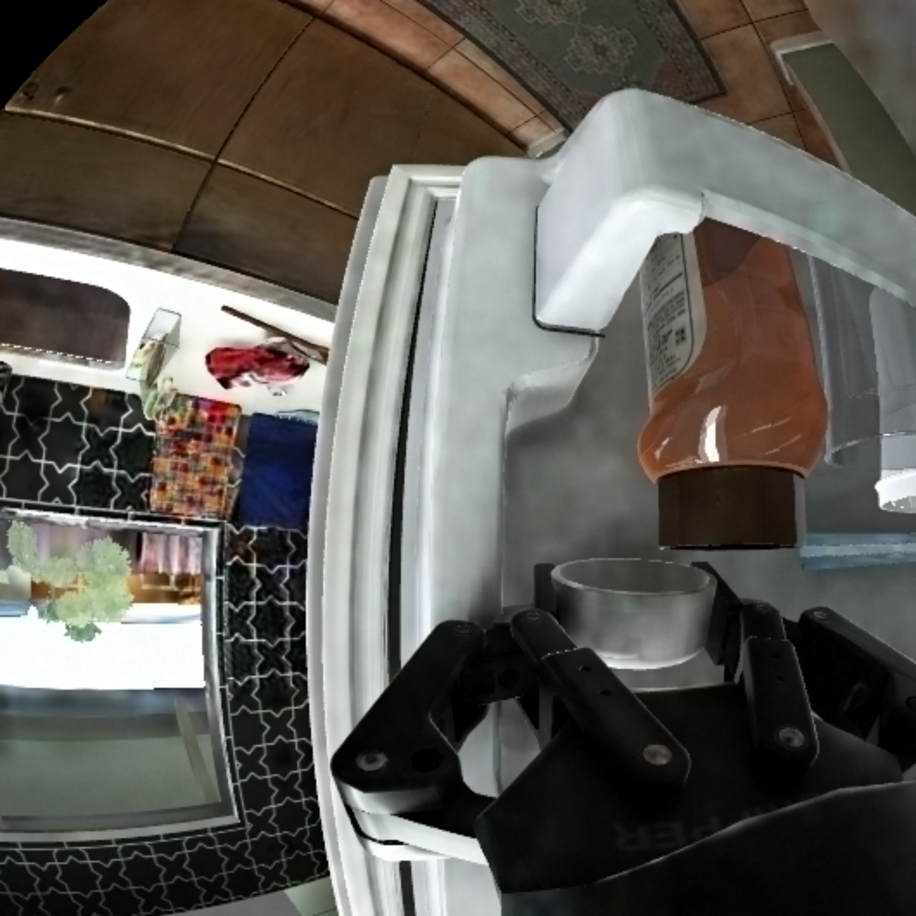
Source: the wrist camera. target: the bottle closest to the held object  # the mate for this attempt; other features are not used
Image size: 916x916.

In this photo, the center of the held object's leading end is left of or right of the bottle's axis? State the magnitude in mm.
Left, 31.4 mm
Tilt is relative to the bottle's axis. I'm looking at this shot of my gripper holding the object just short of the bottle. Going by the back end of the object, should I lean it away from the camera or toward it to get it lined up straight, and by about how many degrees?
Toward the camera, 11°
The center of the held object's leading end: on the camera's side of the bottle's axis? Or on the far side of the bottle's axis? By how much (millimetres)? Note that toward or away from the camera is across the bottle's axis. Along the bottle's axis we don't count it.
Hard to tell from this view: somewhere between 11.0 mm to the camera's side and 10.0 mm to the far side. I'd look again from closer, or from another side.
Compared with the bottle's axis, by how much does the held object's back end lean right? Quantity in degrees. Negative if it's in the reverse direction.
-3
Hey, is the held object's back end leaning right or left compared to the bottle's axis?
Left
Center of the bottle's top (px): (731, 548)
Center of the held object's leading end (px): (634, 573)
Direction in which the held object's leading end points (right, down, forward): [0.02, -0.99, -0.10]
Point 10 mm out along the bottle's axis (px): (731, 580)
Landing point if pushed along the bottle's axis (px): (634, 548)
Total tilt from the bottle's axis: 11°
